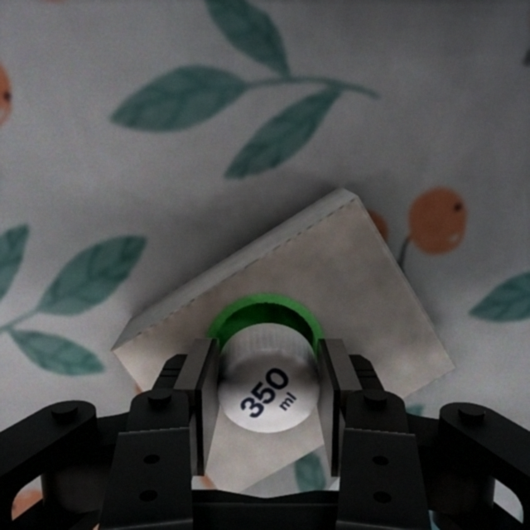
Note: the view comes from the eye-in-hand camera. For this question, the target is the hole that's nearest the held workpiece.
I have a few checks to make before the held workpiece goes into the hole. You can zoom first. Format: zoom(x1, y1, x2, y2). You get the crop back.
zoom(200, 240, 390, 430)
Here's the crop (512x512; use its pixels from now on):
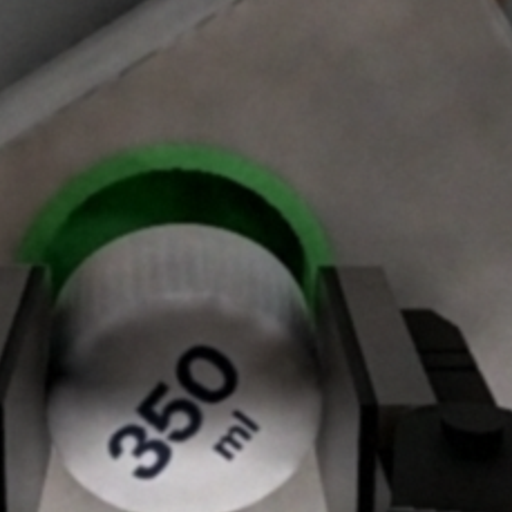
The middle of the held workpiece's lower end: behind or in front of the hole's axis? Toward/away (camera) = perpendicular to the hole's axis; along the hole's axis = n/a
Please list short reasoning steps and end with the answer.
Leading end at [179, 335], hole at [174, 301]
Gap along the axis ≈ 5.0 mm
Pushed straight in, it lands at [177, 317]
Its miss has a component of 15.6 px away from the viewer
Scale that way ≈ 7.95 px/mm
Offset = 15.6 / 7.95 = 2.0 mm
Answer: Behind
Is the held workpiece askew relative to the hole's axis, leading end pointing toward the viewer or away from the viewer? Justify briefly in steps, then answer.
Leading end at [179, 335]
10 mm back along its center line: [183, 389]
If it were straight, that would be at [183, 374]
The difference has a component of 15.7 px away from the viewer
At about 8.57 px/mm, that's 15.7 / 8.57 = 1.8 mm
Its tail end leans asin(1.8 / 10) = 10° that way, so its leading end points toward the viewer
Answer: Toward
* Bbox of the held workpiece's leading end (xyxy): [49, 222, 308, 439]
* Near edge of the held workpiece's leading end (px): [168, 223]
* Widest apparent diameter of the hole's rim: 279 px
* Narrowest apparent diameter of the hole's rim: 259 px
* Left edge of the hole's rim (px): [35, 315]
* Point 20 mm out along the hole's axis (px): [181, 379]
